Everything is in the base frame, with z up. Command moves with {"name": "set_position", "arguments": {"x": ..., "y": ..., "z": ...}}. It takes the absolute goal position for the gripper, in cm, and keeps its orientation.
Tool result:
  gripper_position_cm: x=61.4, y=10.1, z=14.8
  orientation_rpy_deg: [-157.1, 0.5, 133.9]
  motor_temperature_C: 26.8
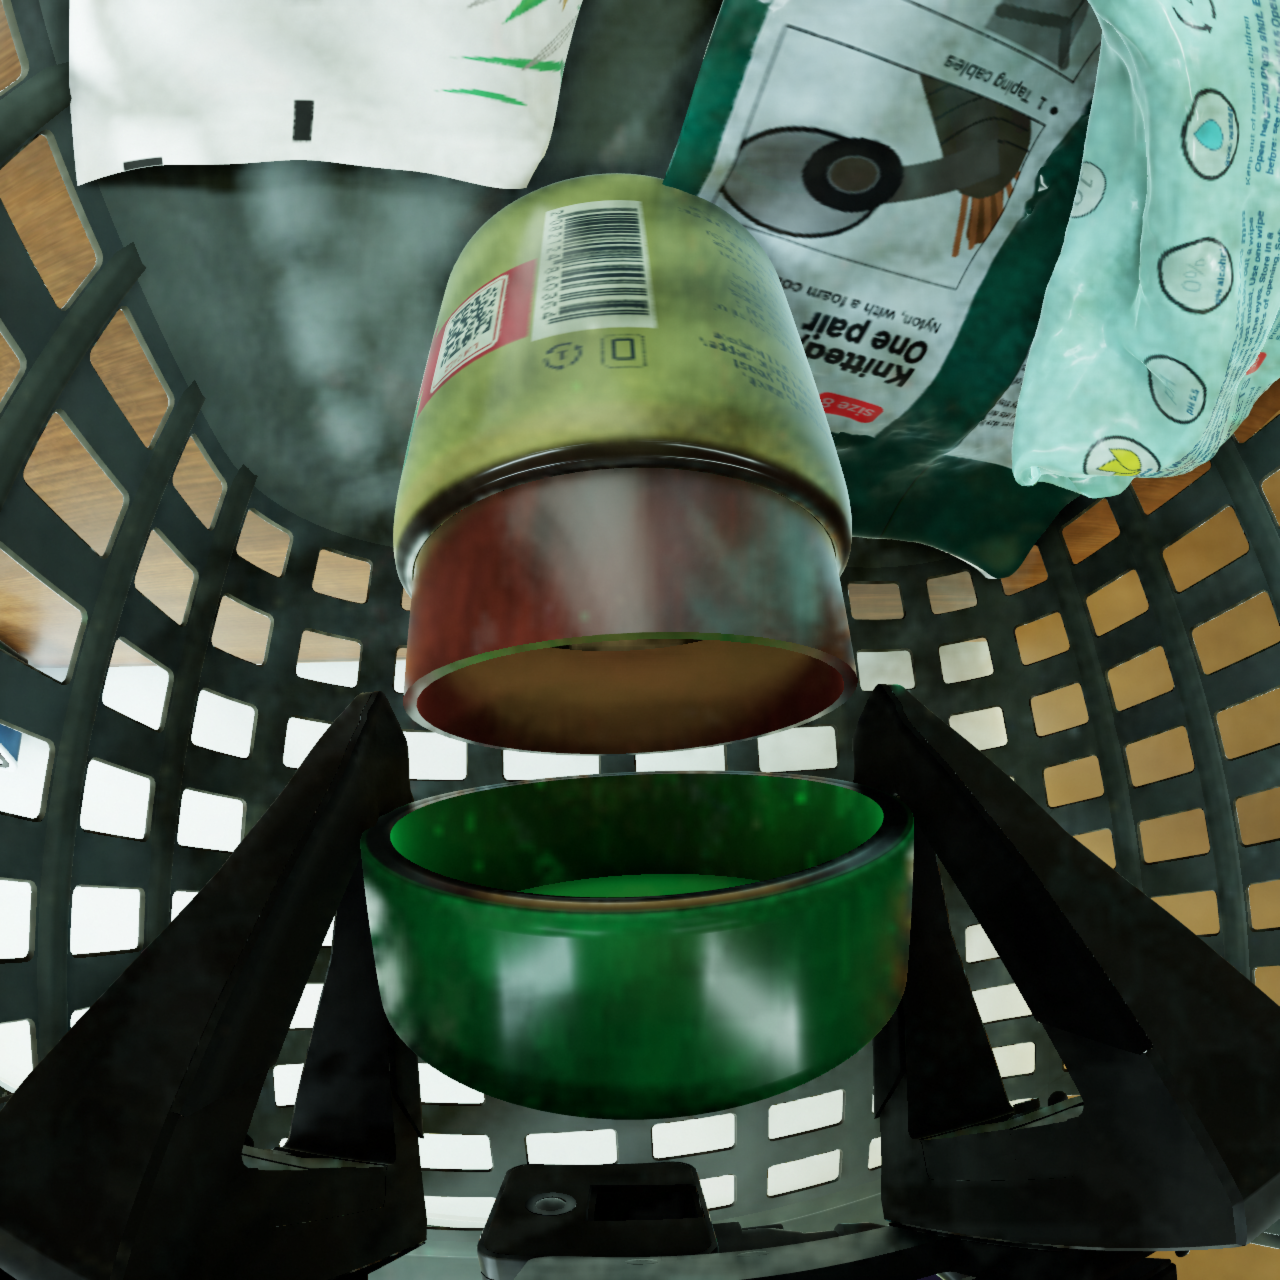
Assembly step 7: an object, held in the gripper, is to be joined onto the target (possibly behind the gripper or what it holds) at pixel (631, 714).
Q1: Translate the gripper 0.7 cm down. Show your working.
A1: Now at x=61.4, y=10.1, z=14.8
Move by x=0.0, y=0.0, z=-0.7
x: 61.4 + 0.0 = 61.4
y: 10.1 + 0.0 = 10.1
z: 14.8 - 0.7 = 14.1
Final answer: {"name": "set_position", "arguments": {"x": 61.4, "y": 10.1, "z": 14.1}}
